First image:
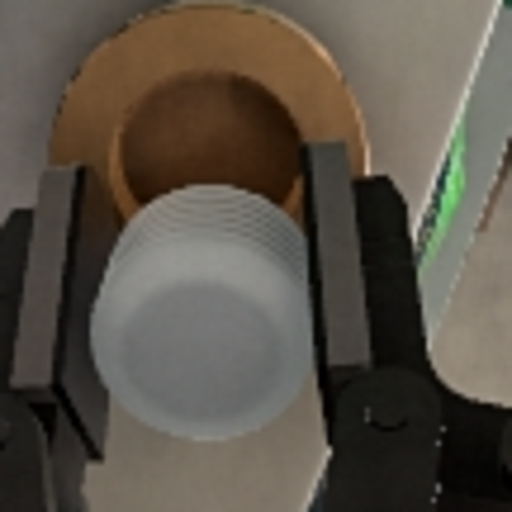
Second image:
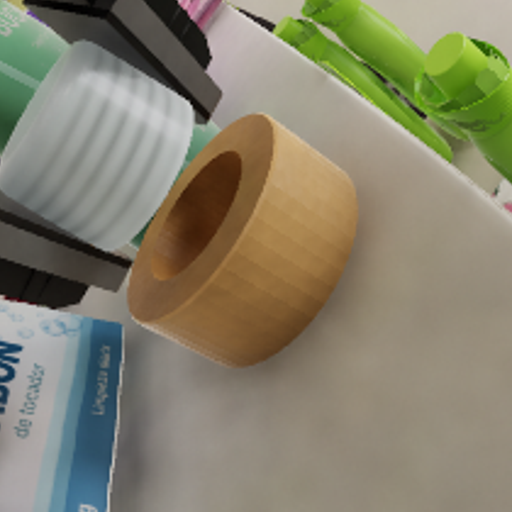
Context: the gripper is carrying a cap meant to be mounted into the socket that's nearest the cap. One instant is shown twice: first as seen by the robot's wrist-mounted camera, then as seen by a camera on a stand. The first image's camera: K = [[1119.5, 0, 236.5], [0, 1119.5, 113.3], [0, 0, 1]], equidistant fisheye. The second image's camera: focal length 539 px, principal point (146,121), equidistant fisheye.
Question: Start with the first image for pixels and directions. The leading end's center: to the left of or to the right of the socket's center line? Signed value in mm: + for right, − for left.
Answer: 1.5
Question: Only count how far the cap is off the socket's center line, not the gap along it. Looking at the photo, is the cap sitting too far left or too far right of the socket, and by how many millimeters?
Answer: Too far right, 1.5 mm
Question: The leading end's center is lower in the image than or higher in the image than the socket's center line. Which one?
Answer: Lower
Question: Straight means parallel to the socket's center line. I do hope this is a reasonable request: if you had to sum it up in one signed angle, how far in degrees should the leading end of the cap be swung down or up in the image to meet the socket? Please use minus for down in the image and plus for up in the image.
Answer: -6°
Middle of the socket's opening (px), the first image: (207,166)
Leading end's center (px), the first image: (212,282)
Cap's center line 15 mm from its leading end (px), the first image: (203,326)
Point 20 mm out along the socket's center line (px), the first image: (201,195)
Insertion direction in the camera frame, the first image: [0.02, -0.16, 0.99]
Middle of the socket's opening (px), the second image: (194,213)
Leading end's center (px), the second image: (142,174)
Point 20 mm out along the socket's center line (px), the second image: (114,163)
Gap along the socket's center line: 17.0 mm
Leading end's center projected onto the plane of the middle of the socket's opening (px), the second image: (218,222)
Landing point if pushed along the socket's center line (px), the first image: (216,250)
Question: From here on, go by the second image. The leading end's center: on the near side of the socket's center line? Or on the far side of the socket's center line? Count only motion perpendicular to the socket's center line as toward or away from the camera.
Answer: Near side
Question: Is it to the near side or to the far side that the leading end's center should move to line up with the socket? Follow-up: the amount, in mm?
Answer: 13.7 mm to the far side
